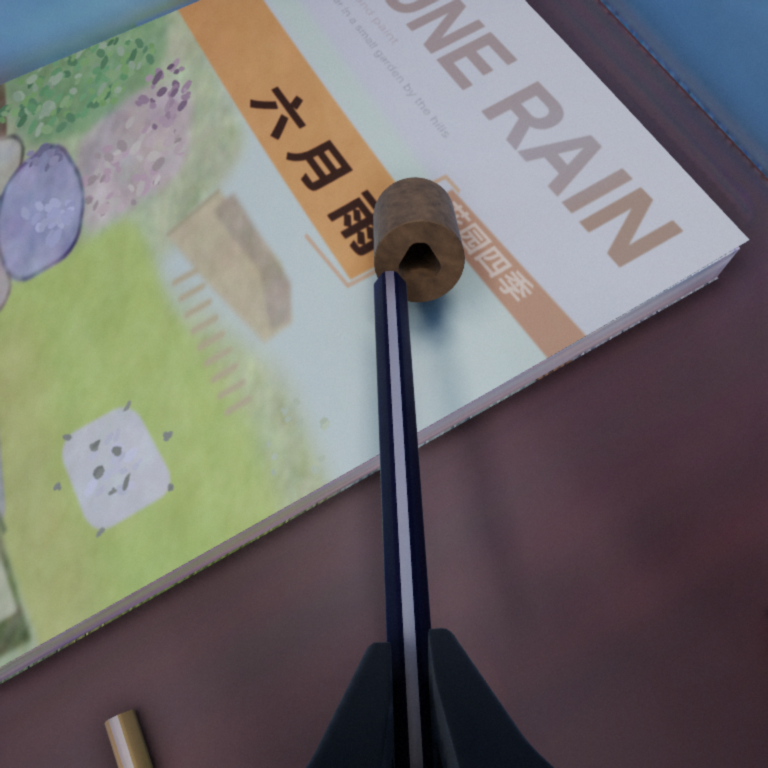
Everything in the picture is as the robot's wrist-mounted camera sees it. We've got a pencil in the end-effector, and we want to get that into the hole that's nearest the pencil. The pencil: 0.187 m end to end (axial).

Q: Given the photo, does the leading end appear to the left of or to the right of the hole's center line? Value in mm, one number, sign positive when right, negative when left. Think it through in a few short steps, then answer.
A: Leading end at x=389, y=282, hole at x=419, y=263
Gap along the axis ≈ 8.3 mm
Pushed straight in, it lands at x=389, y=265
Its miss has a component of 30.6 px left
Scale that way ≈ 4.42 px/mm
Offset = 30.6 / 4.42 = 6.9 mm
Answer: -6.9
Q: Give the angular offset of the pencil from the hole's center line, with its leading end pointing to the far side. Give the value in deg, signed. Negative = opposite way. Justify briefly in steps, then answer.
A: If it were straight, the pencil would be seen about 28° from end-on
It's seen about 47° from end-on
Its tail end leans 47 - 28 = 19° to the far side, so its leading end points to the near side
Answer: -19
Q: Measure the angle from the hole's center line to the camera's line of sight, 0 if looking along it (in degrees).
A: 27
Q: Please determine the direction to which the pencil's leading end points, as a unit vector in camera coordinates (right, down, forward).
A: [-0.04, -0.82, 0.57]
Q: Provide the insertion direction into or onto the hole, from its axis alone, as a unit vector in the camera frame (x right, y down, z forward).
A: [-0.02, -0.59, 0.81]
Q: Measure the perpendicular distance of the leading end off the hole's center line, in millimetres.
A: 6.9
